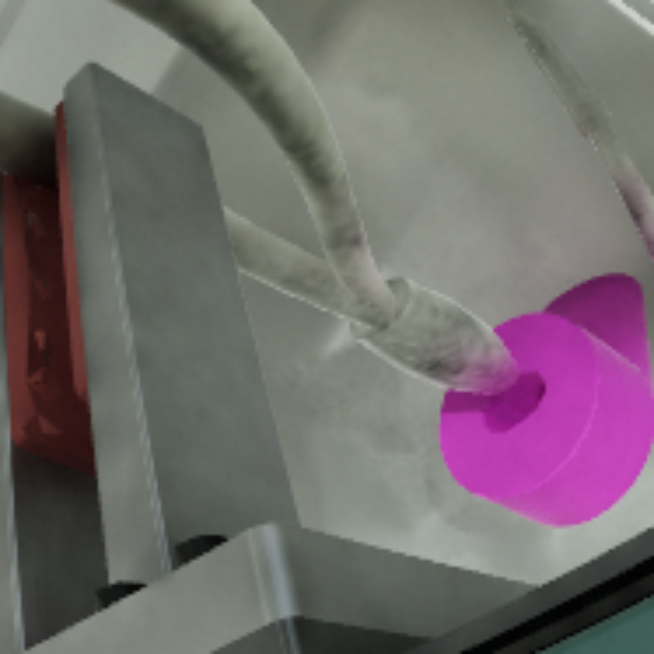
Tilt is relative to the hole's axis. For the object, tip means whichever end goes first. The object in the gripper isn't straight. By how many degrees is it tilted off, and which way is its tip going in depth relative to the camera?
6°, tip away from the camera

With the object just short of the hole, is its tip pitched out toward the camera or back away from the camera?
Back away from the camera

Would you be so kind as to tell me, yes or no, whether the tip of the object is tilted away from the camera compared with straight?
Yes

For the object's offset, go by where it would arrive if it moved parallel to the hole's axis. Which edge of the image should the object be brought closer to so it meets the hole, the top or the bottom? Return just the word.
bottom

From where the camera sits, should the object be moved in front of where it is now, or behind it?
behind
